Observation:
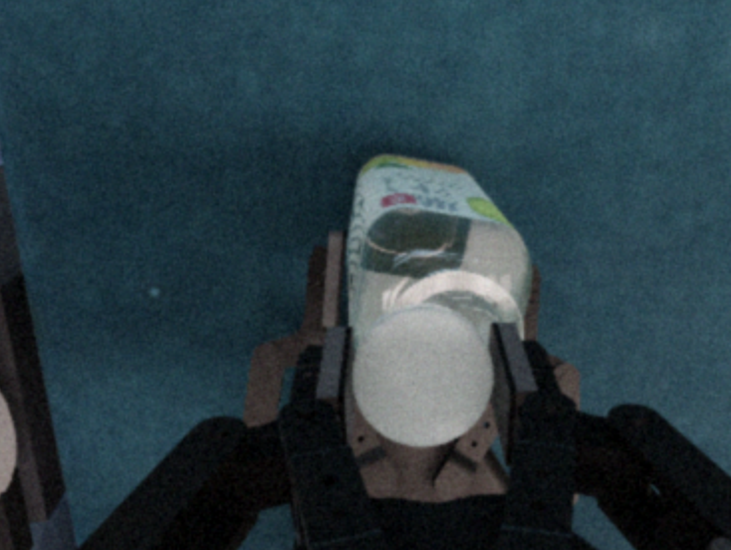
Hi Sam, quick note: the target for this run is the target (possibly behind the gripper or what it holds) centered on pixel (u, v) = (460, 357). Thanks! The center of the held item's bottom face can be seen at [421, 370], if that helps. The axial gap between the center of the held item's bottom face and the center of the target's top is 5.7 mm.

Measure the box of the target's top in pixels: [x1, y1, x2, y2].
[405, 306, 514, 405]
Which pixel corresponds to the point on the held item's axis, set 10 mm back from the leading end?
[423, 377]
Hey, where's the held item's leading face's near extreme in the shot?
[403, 305]
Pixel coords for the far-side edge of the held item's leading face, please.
[440, 434]
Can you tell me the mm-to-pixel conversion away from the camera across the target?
3.1
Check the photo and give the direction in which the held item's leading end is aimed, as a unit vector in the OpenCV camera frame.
[-0.07, -0.12, 0.99]
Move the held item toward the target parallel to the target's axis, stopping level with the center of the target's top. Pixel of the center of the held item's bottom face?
[420, 362]
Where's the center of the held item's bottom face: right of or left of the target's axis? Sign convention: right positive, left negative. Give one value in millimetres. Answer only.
-11.7
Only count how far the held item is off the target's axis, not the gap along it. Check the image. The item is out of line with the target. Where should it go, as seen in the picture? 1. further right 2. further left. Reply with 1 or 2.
1
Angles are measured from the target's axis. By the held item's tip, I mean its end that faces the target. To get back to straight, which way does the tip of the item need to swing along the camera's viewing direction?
Toward the camera
